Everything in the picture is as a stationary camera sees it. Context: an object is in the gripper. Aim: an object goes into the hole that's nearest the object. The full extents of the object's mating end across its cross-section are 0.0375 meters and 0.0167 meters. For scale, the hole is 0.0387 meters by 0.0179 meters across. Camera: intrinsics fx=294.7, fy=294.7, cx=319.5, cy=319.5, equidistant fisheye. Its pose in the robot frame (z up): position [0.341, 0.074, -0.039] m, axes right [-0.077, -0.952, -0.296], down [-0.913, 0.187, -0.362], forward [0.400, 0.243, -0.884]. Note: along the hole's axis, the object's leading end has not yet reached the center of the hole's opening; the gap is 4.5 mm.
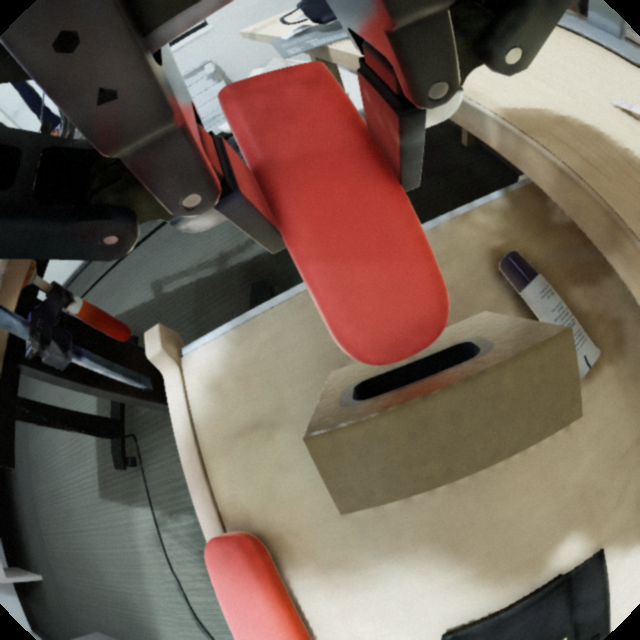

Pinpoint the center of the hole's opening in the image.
(416, 369)
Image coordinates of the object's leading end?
(408, 353)
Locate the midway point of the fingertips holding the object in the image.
(334, 196)
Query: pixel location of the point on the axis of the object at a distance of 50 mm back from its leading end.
(338, 201)
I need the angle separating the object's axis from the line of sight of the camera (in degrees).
78.6 deg
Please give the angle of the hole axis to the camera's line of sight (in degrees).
72.2 deg
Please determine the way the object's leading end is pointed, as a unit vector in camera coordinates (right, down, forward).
[0.40, 0.91, -0.03]
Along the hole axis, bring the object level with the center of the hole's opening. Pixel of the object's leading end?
(412, 367)
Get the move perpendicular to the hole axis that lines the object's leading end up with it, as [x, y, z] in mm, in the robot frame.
[-1.6, -0.8, 3.1]
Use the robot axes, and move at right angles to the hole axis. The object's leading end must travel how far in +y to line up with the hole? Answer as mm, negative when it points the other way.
-0.8
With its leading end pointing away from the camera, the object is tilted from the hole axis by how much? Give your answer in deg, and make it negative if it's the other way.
-2.9
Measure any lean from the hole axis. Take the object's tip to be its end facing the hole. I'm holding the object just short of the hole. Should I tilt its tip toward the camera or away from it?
Away from the camera.
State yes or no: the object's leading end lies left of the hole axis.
yes
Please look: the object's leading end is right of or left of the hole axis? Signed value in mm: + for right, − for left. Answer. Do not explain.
-0.8
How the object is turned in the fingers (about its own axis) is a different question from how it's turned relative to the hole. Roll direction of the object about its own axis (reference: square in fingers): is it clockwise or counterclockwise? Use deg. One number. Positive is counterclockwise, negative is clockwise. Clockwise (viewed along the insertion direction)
15.7
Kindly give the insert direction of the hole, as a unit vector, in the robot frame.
[-0.86, -0.17, -0.48]
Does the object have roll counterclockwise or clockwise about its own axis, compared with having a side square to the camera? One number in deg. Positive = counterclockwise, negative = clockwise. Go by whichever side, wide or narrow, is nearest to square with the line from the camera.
18.0
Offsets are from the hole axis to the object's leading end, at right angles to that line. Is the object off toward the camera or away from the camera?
away from the camera
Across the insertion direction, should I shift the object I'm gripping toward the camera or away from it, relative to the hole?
I should shift it toward the camera.
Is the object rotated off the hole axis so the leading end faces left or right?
right
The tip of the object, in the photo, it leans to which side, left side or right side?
right
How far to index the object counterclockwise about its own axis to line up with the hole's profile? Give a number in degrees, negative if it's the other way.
-14.7
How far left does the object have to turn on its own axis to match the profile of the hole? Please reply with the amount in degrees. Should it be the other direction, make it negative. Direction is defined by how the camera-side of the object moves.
14.7
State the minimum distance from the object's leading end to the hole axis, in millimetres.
3.6 mm
